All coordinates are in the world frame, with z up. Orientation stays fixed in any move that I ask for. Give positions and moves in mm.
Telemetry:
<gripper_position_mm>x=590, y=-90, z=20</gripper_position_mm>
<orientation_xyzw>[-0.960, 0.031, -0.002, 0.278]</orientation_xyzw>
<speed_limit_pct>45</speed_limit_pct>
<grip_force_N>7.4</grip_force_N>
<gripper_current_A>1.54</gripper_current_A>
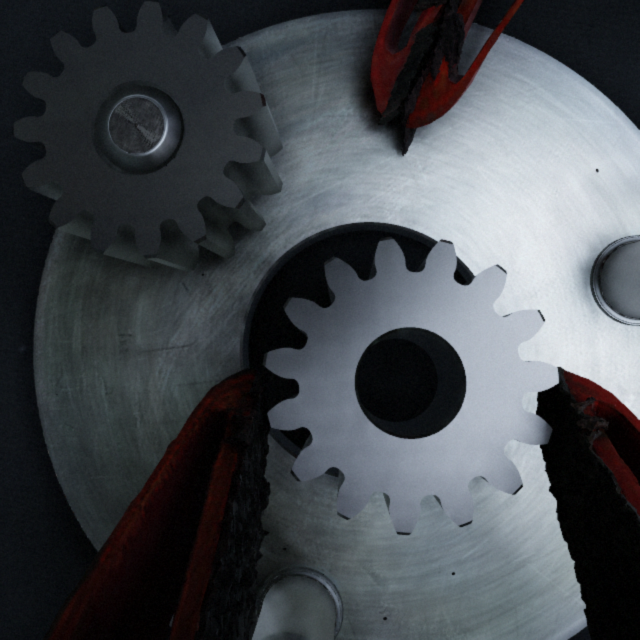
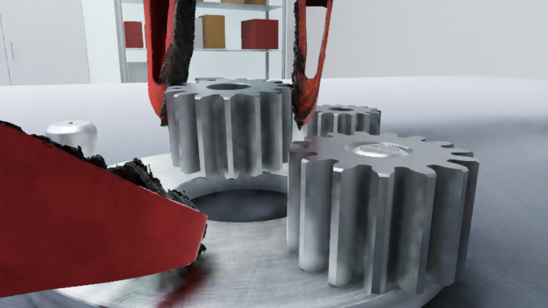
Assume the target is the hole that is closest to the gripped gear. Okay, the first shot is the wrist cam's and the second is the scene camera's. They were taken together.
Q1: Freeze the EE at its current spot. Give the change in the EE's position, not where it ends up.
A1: x=0, y=0, z=0
